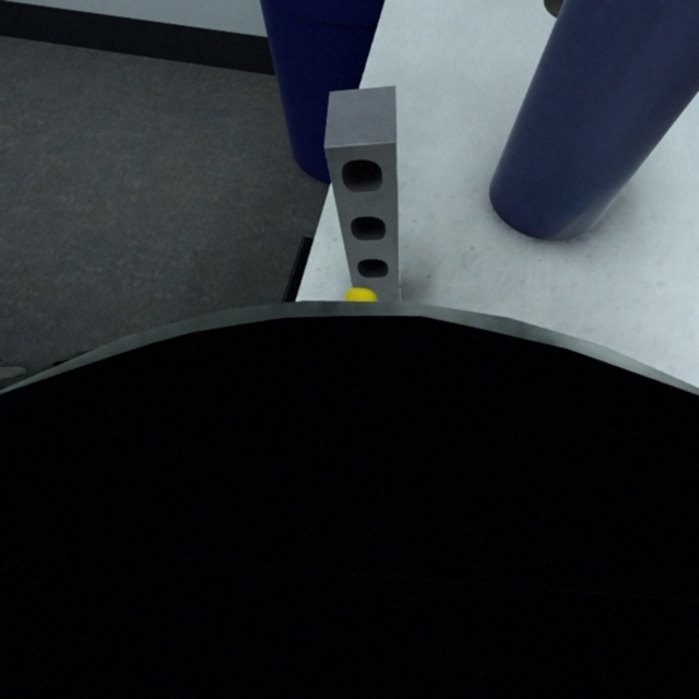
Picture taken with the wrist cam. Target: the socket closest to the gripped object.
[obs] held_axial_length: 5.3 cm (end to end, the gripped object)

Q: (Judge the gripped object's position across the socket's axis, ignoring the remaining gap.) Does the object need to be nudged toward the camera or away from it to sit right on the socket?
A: Toward it
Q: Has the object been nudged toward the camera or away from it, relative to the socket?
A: Away from it
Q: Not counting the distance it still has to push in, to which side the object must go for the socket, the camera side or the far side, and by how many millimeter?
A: To the camera side, 3 mm.
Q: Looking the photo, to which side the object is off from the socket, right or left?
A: Left
